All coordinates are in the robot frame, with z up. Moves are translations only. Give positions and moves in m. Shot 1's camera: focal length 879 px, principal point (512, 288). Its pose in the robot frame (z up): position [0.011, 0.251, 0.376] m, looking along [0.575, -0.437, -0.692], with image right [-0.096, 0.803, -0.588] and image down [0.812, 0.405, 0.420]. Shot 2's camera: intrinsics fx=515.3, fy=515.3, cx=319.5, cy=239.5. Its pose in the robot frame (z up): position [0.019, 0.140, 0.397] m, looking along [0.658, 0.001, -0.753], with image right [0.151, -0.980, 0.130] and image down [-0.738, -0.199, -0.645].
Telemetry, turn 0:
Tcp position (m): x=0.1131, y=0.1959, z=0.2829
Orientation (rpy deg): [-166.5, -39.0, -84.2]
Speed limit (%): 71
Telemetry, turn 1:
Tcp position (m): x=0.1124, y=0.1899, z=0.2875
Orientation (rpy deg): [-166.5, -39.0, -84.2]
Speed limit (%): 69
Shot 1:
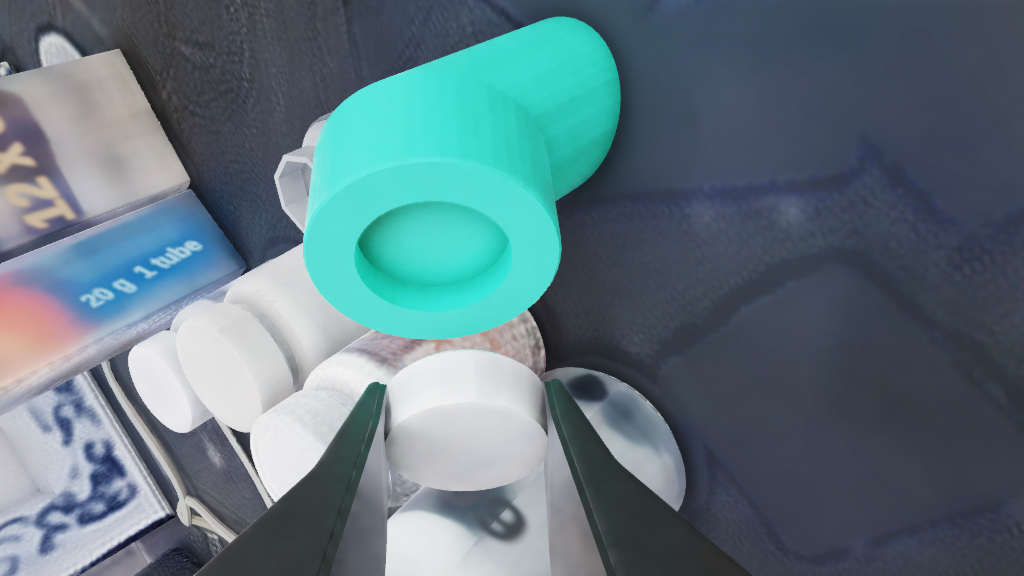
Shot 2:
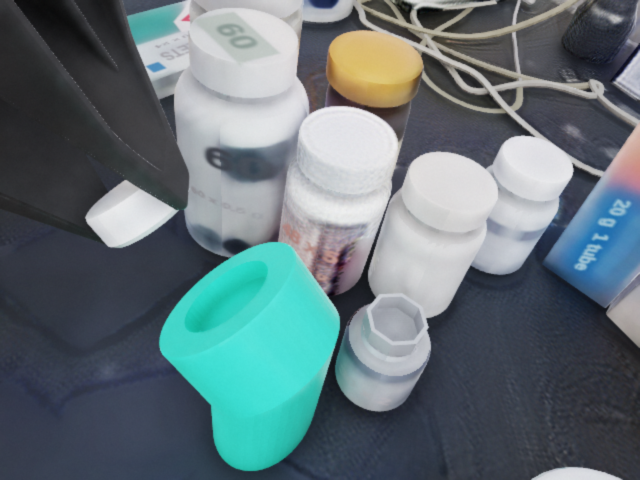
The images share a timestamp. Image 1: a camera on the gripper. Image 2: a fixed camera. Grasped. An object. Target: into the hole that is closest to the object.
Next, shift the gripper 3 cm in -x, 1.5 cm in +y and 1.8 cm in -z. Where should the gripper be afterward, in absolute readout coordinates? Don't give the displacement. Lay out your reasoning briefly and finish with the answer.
Now at x=0.1124, y=0.1899, z=0.2875
Move by x=-0.0300, y=0.0150, z=-0.0180
x: 0.1124 - 0.0300 = 0.0824
y: 0.1899 + 0.0150 = 0.2049
z: 0.2875 - 0.0180 = 0.2695
Answer: x=0.0824, y=0.2049, z=0.2695
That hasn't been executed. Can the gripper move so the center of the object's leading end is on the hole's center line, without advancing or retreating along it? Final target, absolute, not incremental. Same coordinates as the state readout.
x=0.1112, y=0.1864, z=0.2910
